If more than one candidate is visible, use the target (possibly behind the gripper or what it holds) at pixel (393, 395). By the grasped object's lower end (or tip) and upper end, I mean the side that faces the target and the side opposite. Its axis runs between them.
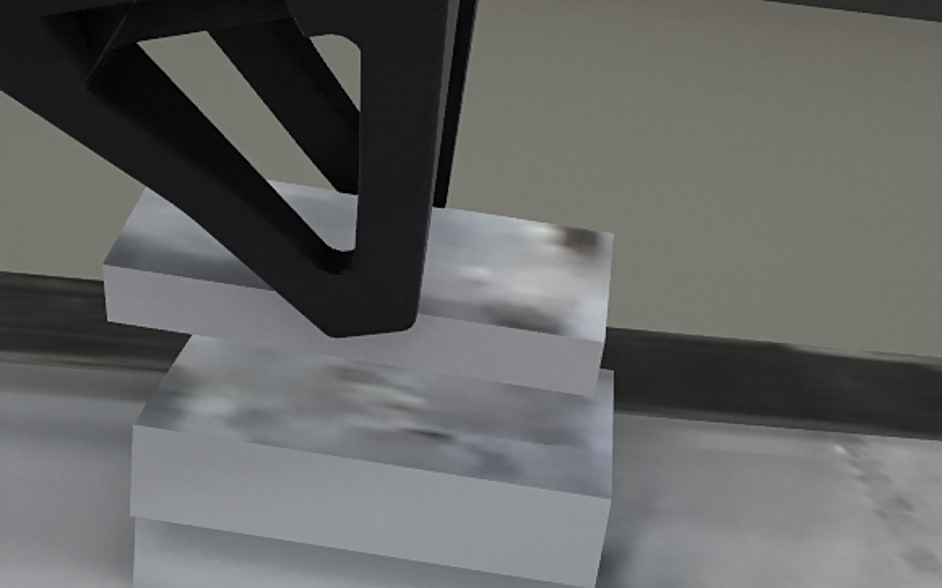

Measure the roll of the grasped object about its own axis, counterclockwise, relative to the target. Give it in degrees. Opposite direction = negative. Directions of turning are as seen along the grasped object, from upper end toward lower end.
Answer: 0

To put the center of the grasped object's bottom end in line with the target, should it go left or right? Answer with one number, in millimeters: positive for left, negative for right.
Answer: -6.2

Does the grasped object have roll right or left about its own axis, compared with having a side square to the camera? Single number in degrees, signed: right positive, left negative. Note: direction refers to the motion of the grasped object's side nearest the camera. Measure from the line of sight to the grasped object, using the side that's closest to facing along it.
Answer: -9

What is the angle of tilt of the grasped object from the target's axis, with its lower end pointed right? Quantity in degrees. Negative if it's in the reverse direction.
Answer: 2

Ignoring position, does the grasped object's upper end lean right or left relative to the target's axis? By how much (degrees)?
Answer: Left, 2°

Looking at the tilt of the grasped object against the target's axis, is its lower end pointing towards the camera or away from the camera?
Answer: Away

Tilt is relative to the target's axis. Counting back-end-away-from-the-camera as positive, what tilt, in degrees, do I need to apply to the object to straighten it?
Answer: 15 degrees

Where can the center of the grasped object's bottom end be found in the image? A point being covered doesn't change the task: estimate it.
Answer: (367, 302)

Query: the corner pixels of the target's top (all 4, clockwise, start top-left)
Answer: (209, 306), (615, 369), (613, 501), (129, 425)

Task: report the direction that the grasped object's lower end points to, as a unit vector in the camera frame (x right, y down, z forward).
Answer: [-0.11, 0.78, 0.61]

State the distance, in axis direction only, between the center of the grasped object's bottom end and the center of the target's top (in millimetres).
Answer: 16.9 mm

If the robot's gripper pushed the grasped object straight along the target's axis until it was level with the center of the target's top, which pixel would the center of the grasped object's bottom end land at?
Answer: (357, 390)
